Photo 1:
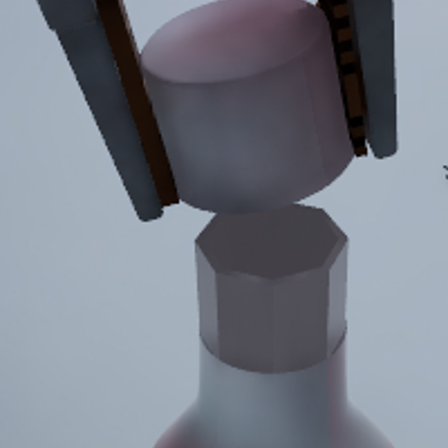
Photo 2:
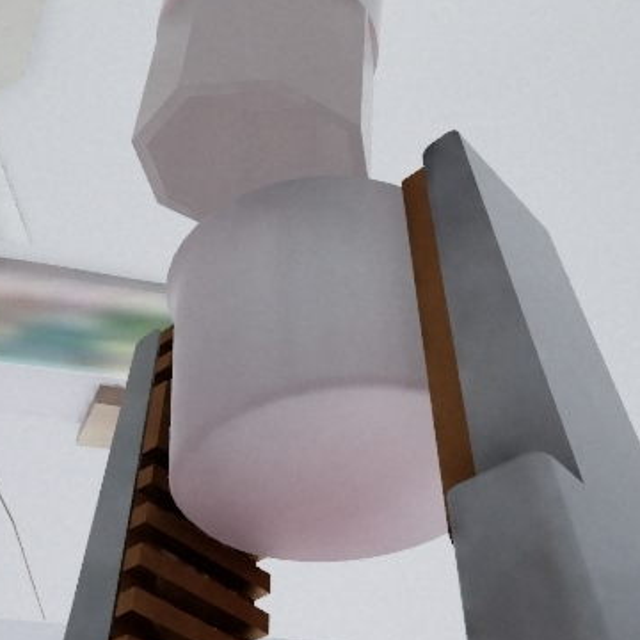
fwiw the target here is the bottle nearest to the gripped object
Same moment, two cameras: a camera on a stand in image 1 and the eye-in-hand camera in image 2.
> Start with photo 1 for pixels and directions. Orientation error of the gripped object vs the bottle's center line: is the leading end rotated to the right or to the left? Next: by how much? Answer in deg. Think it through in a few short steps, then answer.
Leading end at [260, 156]
20 mm back along its center line: [235, 48]
If it were straight, that would be at [259, 44]
The difference has a component of 23.8 px to the left
At about 6.51 px/mm, that's 23.8 / 6.51 = 3.7 mm
Its rear end leans asin(3.7 / 20) = 11° that way, so its leading end points to the right
So: 11° right
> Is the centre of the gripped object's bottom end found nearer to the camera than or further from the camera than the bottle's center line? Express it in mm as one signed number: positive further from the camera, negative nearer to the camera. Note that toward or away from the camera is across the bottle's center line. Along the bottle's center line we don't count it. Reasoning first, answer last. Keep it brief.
Photo 1: leading end at [260, 156], bottle at [271, 239]
Photo 2: leading end at [320, 292], bottle at [251, 167]
Let g be the gap along the axis, d the offset away from photo 1's camera, and s the offset to the right in photo 1
s ≈ -1.6 mm
In photo 1 it looks 13.6 mm out along the axis: 0.82 g + 0.57 d = 13.6
In photo 2 it looks 8.7 mm across the axis (right is positive): 0.63 d - 0.78 s = 8.7
Solving: g = 8.4 mm, d = 11.8 mm
So: +11.8
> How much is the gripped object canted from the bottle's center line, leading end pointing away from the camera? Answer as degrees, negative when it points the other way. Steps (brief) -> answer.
If it were straight, the gripped object would be seen about 60° from end-on
It's seen about 58° from end-on
Its rear end leans 60 - 58 = 2° nearer to the camera, so its leading end points further from the camera
So: +2
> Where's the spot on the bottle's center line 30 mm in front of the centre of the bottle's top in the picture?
[270, 67]
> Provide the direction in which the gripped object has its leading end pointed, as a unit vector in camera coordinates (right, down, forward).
[0.19, 0.79, 0.58]
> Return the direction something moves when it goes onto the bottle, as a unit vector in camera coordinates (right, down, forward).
[0.00, 0.83, 0.56]
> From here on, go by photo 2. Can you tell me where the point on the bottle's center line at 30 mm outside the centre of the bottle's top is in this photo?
[213, 441]
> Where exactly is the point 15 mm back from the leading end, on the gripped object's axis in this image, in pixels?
[334, 414]
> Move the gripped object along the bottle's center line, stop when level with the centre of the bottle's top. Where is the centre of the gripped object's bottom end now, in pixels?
[324, 229]
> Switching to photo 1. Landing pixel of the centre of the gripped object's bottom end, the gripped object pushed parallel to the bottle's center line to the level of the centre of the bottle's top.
[261, 199]
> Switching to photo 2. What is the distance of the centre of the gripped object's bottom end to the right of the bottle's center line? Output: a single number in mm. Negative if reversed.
+8.2
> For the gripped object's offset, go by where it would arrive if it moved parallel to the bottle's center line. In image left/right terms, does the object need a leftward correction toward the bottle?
Yes
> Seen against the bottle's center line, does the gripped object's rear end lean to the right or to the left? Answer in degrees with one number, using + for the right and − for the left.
+7
